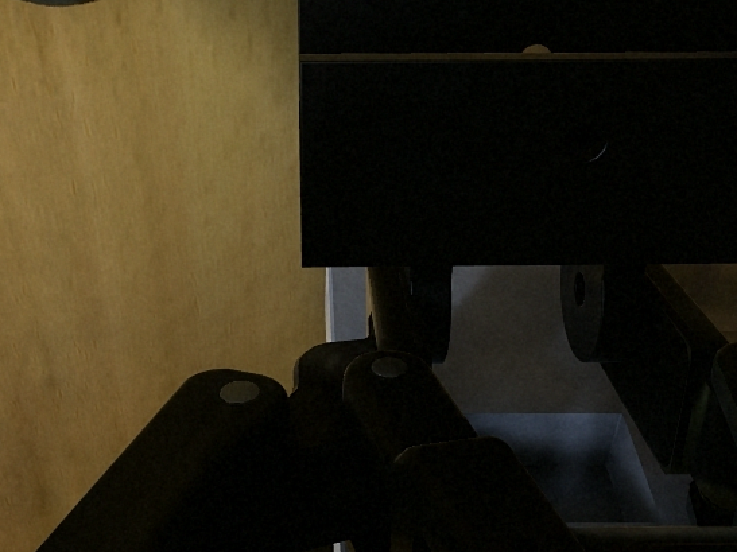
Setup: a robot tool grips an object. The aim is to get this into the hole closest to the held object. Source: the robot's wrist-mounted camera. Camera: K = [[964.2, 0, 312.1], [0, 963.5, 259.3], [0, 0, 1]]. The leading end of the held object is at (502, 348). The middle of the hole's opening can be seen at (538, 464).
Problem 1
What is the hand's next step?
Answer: Tilt the object's tail end 3° to the right and 5° nearer to the camera, pivoting on its leading end. Move the object 10.0 mm to the right and 5.1 mm nearer to the camera. Then slide it straight in.
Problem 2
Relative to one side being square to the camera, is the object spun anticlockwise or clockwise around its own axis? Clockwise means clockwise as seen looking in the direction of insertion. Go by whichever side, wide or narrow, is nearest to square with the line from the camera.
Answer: Anticlockwise
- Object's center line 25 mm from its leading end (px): (519, 221)
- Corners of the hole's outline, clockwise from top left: (427, 412), (622, 413), (662, 522), (443, 522)
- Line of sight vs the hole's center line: 43°
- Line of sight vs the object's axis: 54°
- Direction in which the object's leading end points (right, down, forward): [0.00, 0.85, 0.52]
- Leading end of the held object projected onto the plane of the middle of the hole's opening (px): (487, 431)
